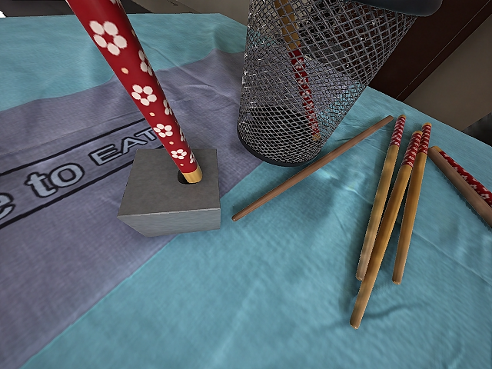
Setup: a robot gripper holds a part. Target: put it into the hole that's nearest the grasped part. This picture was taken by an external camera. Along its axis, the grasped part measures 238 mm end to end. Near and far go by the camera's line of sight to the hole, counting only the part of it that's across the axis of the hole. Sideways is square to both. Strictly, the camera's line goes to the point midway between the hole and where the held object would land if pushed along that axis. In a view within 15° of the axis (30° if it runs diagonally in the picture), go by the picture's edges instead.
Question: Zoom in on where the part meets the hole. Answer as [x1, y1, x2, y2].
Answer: [150, 100, 250, 200]
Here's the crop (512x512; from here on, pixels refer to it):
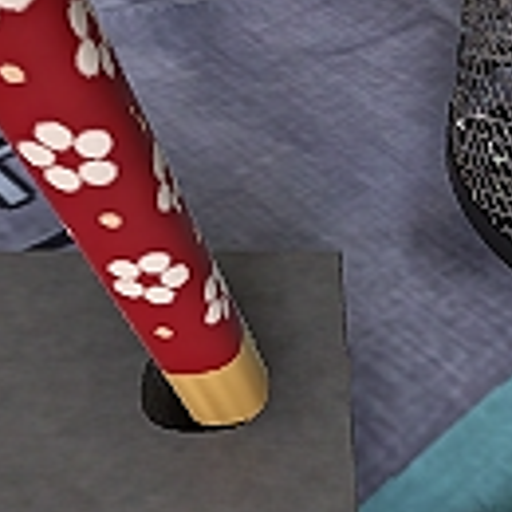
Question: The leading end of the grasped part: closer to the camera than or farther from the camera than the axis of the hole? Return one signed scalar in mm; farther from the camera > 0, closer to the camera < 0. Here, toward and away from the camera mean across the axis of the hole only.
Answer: -3.5
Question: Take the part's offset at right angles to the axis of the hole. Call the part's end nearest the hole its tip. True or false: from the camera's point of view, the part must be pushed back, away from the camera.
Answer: True
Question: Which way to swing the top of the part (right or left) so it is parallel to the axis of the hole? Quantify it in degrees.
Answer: 11° right
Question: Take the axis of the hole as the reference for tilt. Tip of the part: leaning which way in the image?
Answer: Right
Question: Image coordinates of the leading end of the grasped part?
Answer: (232, 397)
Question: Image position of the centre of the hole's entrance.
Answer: (203, 382)
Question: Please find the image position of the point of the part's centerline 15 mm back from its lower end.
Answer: (173, 294)
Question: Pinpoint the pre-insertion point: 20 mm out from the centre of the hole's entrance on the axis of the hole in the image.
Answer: (164, 232)
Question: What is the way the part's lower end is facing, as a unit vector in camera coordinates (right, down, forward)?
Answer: [0.04, 0.52, 0.85]
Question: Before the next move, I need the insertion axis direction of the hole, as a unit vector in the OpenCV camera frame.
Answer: [-0.15, 0.54, 0.83]
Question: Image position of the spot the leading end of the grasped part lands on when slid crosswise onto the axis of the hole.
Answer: (201, 374)
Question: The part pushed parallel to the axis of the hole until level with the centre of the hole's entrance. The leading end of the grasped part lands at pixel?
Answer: (234, 405)
